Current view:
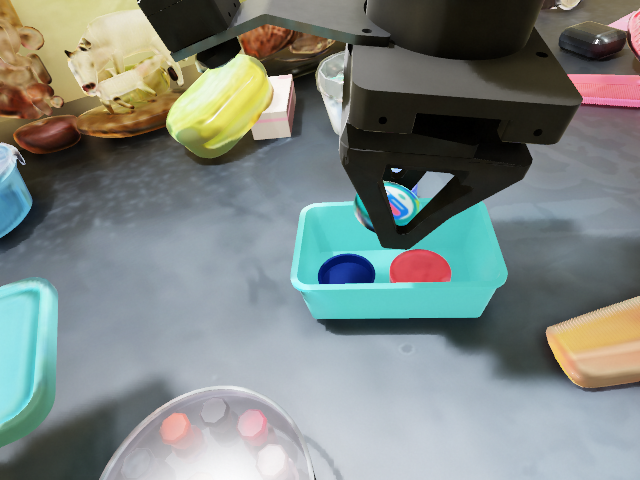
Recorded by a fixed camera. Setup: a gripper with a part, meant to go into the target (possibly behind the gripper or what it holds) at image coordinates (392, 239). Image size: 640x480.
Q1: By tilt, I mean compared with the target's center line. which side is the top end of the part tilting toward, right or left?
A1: right

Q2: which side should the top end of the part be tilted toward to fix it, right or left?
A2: left

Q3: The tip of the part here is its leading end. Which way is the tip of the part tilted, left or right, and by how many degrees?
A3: Left, 15.7 degrees

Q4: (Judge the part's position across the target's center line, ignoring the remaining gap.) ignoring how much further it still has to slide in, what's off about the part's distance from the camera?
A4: it's too far

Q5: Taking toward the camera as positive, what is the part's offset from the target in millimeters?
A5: -5.3 mm

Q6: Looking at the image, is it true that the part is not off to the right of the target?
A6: Yes

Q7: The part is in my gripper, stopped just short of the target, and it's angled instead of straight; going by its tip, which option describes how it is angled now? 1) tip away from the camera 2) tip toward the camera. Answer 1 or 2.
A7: 1
